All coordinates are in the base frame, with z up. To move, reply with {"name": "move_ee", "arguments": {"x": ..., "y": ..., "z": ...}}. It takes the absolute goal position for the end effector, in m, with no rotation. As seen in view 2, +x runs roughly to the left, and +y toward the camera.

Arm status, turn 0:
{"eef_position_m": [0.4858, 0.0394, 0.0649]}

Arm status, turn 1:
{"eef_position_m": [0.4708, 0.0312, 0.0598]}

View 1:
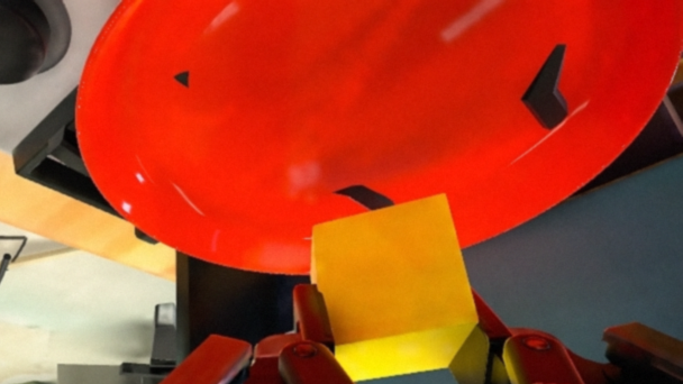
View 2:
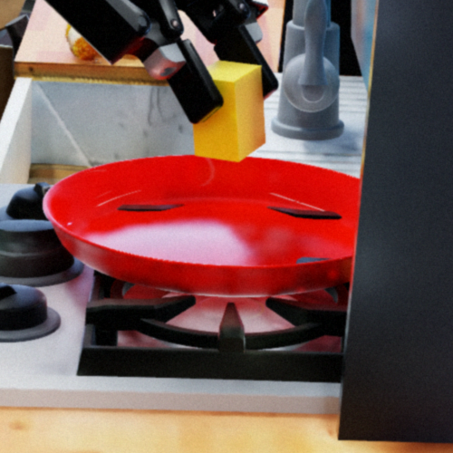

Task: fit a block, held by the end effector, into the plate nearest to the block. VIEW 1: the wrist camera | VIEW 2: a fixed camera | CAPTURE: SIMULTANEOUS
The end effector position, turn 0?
[0.4858, 0.0394, 0.0649]
